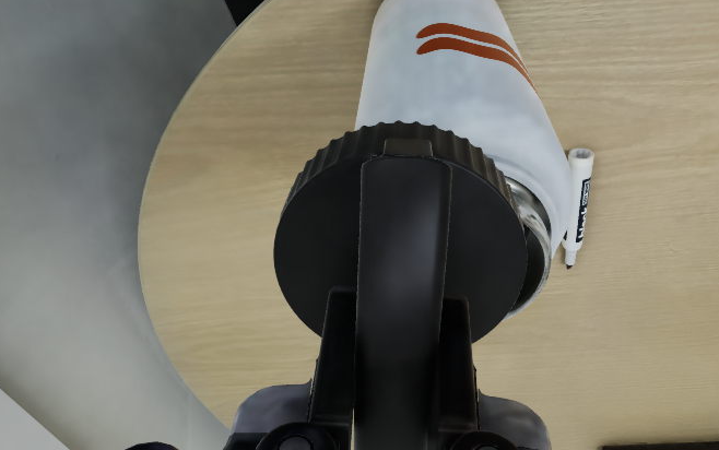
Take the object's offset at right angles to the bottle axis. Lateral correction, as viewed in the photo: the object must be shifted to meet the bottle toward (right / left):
Right
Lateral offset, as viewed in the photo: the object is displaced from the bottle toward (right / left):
Left
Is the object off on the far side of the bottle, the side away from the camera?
No
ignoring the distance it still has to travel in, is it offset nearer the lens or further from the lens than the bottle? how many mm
nearer the lens, 27.8 mm
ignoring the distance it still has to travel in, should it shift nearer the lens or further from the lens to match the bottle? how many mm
further from the lens, 27.8 mm
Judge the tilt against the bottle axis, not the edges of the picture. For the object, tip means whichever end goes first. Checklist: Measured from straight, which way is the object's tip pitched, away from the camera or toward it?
The tip is pitched 8° away from the camera.
